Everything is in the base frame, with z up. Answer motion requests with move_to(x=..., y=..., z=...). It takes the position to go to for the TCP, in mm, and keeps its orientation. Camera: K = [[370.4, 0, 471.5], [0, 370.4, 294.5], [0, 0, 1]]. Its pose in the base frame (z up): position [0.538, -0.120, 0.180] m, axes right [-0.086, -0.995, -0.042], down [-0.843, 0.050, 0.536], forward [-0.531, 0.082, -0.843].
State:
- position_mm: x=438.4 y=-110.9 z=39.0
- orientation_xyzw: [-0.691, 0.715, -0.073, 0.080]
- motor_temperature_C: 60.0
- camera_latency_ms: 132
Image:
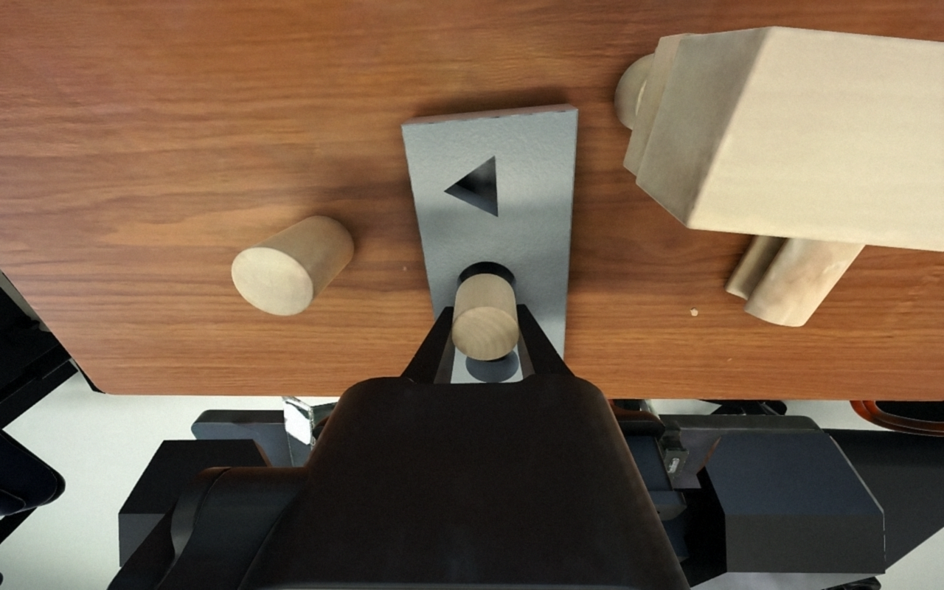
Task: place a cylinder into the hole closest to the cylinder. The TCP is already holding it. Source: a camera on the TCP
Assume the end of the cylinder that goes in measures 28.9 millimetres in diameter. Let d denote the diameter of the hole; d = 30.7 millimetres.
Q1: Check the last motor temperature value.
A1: 60.0 C
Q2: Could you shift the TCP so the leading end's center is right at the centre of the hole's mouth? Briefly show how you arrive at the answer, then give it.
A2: Now at x=438.4 y=-110.9 z=39.0
Move by x=2.5 y=-0.7 z=-5.1
x: 438.4 + 2.5 = 440.9
y: -110.9 - 0.7 = -111.6
z: 39.0 - 5.1 = 33.9
Answer: move_to(x=440.9, y=-111.6, z=33.9)
